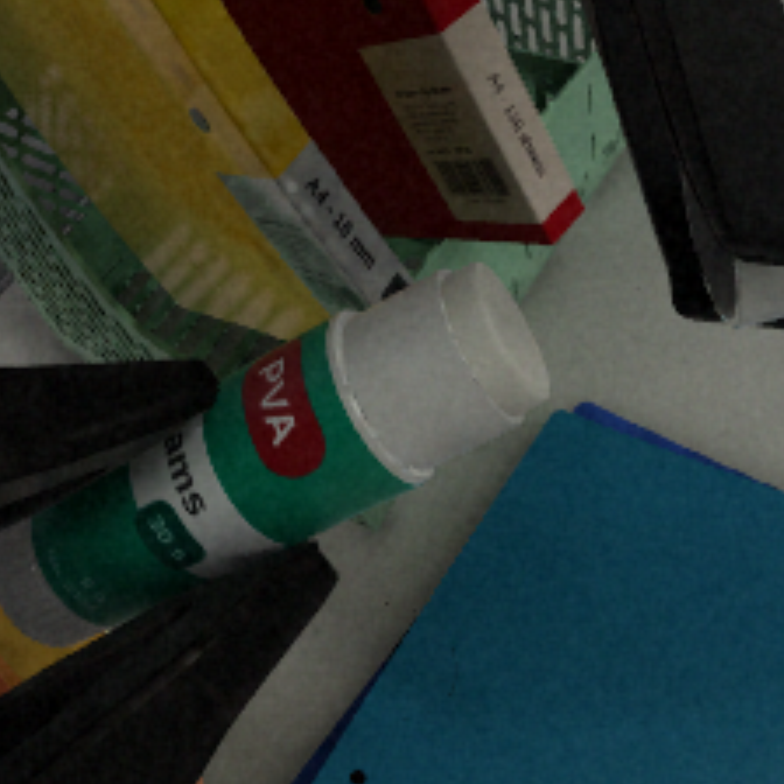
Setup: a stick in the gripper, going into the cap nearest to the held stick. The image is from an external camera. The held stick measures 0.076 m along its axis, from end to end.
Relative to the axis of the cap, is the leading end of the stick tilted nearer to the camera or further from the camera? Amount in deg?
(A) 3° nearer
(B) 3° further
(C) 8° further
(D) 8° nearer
D

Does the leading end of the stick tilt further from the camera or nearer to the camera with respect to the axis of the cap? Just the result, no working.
Nearer
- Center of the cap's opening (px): [708, 229]

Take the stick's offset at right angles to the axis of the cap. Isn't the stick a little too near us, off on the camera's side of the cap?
No

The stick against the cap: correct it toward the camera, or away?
toward the camera
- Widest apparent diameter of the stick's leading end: 159 px
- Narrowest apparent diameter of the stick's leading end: 31 px
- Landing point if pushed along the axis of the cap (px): [709, 281]
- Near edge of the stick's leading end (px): [501, 337]
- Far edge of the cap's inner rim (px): [693, 235]
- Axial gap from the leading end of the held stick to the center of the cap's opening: 20.1 mm
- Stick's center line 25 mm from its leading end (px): [315, 432]

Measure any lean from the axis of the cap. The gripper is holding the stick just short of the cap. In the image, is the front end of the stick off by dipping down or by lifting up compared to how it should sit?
up

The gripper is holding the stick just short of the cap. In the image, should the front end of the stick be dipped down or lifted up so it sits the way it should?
down
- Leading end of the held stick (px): [516, 328]
